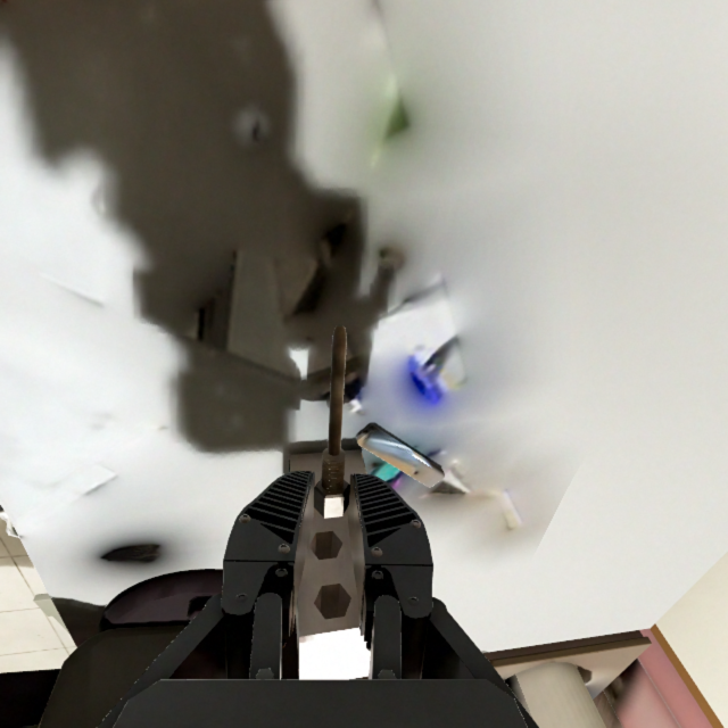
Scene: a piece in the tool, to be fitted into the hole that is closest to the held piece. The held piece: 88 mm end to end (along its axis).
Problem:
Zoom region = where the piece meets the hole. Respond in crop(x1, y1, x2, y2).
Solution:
crop(200, 370, 430, 600)
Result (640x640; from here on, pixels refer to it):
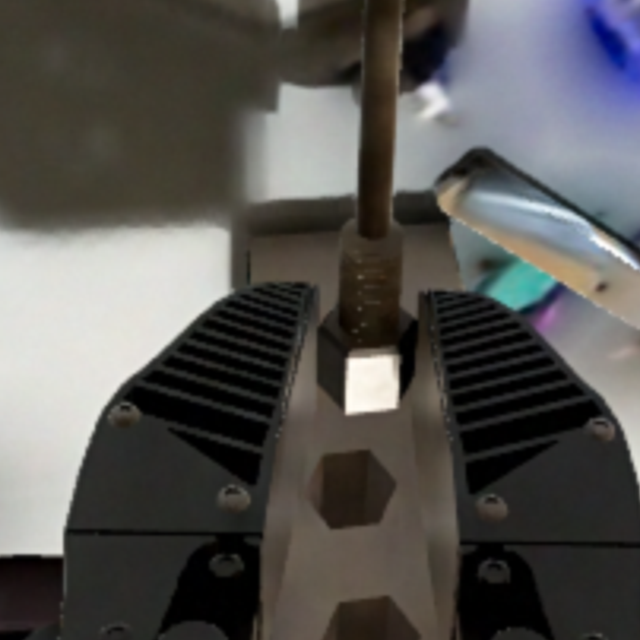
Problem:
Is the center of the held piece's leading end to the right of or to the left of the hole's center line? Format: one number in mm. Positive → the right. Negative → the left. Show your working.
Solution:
Leading end at (365, 382), hole at (350, 488)
Gap along the axis ≈ 34.6 mm
Pushed straight in, it lands at (358, 505)
Its miss has a component of 8.7 px to the right
Scale that way ≈ 5.58 px/mm
Offset = 8.7 / 5.58 = 1.6 mm
Answer: +1.6
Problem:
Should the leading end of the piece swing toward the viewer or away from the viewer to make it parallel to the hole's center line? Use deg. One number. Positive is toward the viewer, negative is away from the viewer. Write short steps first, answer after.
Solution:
If it were straight, the piece would be seen about 37° from end-on
It's seen about 46° from end-on
Its rear end leans 46 - 37 = 9° away from the viewer, so its leading end points toward the viewer
Answer: -9
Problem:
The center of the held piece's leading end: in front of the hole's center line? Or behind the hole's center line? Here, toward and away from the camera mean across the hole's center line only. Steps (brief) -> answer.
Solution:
Leading end at (365, 382), hole at (350, 488)
Gap along the axis ≈ 34.6 mm
Pushed straight in, it lands at (358, 505)
Its miss has a component of 16.7 px toward the viewer
Scale that way ≈ 5.1 px/mm
Offset = 16.7 / 5.1 = 3.3 mm
Answer: in front
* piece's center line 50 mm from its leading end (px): (378, 122)
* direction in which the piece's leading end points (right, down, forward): [-0.07, 0.90, 0.44]
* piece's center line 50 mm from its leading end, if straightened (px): (378, 156)
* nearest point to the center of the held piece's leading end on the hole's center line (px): (356, 365)
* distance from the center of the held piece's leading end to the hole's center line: 3.6 mm
